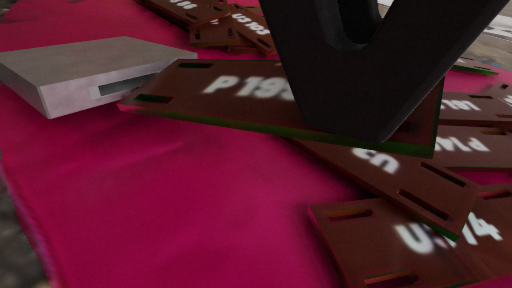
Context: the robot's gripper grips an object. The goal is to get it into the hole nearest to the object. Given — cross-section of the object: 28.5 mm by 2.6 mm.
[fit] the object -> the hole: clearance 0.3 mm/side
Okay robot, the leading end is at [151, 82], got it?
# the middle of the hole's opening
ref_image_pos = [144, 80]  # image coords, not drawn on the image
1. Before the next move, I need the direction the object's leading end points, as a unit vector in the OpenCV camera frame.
[-0.86, -0.15, 0.49]

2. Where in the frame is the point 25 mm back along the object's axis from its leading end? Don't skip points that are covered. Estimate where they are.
[212, 87]

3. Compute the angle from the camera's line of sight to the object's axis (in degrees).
40

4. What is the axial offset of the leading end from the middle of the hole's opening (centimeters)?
0.4

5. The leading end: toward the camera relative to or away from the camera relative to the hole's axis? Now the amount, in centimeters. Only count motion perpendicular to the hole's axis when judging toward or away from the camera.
0.0 cm

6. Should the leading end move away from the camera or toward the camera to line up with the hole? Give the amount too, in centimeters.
0.0 cm

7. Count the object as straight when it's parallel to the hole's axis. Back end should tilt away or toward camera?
toward

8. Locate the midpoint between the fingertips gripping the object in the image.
[358, 103]

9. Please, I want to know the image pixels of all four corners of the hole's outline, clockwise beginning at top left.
[98, 86], [180, 66], [181, 75], [100, 96]

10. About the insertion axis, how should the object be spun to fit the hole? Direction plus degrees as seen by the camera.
CW 15°

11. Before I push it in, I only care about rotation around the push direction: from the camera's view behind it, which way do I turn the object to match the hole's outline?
Clockwise

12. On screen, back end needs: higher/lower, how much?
Lower, 11°

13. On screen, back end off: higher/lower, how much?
Higher, 11°

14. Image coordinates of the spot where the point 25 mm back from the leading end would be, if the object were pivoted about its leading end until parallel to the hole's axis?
[201, 101]

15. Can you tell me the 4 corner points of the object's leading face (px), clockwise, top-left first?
[116, 103], [178, 58], [180, 65], [120, 111]

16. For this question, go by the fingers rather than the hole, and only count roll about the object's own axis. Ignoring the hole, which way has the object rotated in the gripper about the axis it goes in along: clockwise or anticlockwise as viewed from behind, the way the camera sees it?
anticlockwise

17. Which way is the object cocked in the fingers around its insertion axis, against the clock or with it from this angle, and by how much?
Against the clock, 14°
